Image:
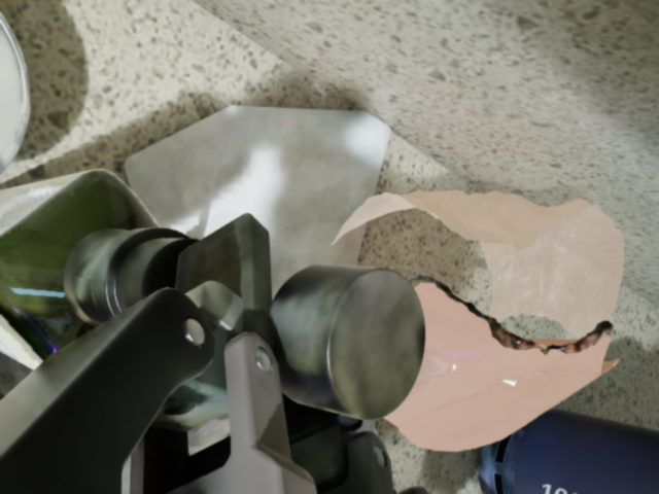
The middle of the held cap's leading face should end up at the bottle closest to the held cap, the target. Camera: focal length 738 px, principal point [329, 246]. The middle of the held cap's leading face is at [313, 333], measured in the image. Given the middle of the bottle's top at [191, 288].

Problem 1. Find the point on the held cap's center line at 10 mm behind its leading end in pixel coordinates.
[347, 338]

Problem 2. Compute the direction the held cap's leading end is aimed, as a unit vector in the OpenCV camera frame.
[-0.72, -0.03, 0.69]

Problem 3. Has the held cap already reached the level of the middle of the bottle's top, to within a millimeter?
no

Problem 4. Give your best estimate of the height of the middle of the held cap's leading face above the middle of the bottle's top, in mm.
34.4 mm

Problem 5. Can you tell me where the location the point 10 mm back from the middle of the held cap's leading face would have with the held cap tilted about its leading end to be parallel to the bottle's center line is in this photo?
[341, 338]

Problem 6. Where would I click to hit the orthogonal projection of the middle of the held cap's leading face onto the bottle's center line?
[263, 298]

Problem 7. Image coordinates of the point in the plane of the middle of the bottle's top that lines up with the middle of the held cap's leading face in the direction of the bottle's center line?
[236, 319]

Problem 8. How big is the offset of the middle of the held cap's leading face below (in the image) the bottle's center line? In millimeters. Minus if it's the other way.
5.7

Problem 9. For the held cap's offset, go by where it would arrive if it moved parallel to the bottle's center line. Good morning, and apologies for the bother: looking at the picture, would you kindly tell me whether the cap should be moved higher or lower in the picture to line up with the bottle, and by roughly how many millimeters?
Higher, by 5.7 mm

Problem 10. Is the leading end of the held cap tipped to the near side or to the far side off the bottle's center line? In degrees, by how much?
near side, 10.6 degrees

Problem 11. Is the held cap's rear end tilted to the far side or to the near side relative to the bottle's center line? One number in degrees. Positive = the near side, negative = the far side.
-10.6

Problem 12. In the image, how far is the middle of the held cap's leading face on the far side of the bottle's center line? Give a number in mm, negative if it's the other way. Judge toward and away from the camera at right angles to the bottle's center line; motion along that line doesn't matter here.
13.8

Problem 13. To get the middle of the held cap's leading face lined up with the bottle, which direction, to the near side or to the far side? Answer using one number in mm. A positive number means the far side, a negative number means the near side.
-13.8
